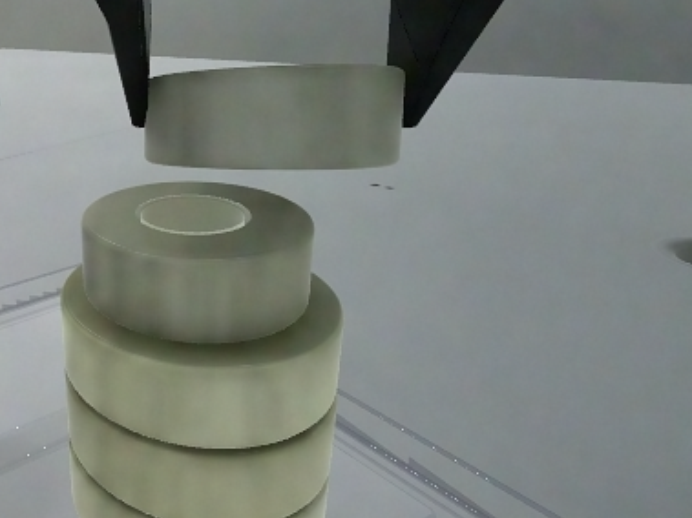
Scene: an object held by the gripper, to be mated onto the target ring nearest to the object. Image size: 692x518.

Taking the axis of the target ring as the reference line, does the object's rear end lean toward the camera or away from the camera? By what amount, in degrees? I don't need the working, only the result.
12° away
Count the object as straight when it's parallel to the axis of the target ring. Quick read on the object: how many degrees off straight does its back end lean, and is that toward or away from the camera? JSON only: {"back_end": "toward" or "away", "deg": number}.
{"back_end": "away", "deg": 12}
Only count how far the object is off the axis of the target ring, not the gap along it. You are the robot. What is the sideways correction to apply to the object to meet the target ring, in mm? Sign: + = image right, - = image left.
-14 mm
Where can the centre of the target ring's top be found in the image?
(191, 212)
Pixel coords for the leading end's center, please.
(262, 162)
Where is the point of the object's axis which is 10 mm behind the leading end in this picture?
(263, 114)
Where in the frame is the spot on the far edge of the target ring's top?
(197, 179)
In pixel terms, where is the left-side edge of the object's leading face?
(145, 161)
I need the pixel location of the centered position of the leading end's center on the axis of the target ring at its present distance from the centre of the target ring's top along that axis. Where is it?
(192, 166)
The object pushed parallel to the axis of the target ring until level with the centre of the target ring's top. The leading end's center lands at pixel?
(259, 210)
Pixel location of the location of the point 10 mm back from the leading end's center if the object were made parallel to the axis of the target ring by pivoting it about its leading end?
(264, 115)
